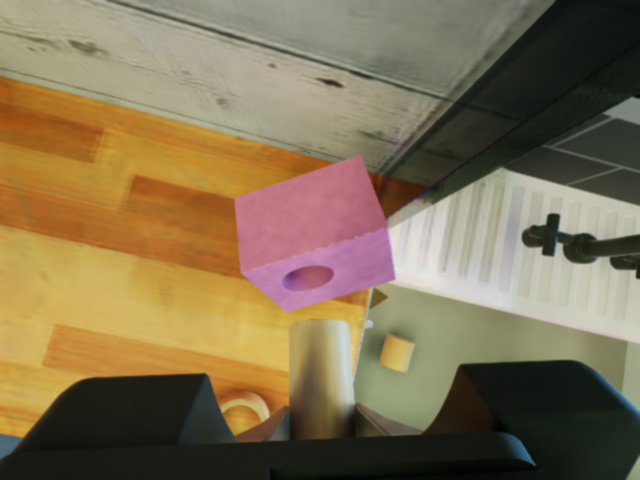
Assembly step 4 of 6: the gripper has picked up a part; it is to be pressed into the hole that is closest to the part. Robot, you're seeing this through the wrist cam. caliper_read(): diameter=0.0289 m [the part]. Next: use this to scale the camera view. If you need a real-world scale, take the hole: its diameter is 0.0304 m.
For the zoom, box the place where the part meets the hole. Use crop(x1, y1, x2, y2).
crop(190, 170, 500, 480)
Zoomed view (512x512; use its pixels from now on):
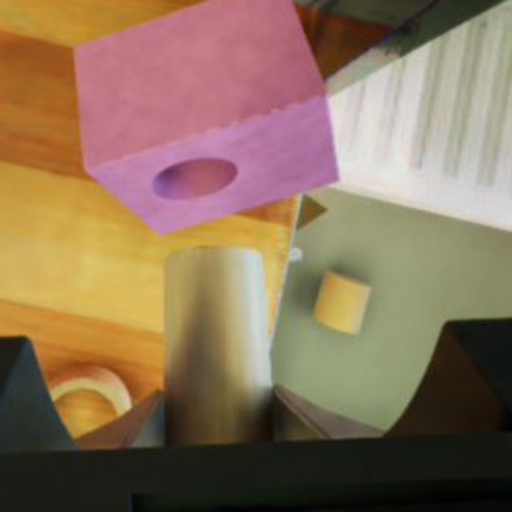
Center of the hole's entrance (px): (194, 180)
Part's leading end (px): (213, 255)
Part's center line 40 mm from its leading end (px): (218, 409)
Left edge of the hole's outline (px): (151, 189)
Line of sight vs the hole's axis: 64.3 degrees
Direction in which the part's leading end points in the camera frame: [-0.04, -0.90, 0.44]
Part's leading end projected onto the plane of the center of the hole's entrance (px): (193, 163)

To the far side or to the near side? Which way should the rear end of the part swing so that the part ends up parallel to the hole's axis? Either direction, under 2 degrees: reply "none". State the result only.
Near side

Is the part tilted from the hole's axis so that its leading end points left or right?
Right

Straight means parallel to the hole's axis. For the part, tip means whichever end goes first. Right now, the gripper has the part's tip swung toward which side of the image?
Right

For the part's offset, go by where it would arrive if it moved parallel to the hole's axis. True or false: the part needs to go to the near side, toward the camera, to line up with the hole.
False
